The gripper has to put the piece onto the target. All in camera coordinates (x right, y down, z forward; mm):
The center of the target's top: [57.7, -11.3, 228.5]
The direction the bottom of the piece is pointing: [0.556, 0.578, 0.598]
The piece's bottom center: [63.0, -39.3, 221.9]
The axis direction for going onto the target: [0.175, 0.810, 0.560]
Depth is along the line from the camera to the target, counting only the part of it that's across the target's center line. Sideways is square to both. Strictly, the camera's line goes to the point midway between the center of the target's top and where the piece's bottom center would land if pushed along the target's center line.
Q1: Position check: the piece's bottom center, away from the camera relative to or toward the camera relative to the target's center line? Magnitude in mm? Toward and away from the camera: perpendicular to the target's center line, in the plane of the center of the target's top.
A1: away, 12 mm
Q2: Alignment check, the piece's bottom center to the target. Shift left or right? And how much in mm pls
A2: left, 8 mm
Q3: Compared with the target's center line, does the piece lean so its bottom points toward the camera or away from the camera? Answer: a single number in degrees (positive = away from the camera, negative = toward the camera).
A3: 15
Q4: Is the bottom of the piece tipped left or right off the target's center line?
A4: right
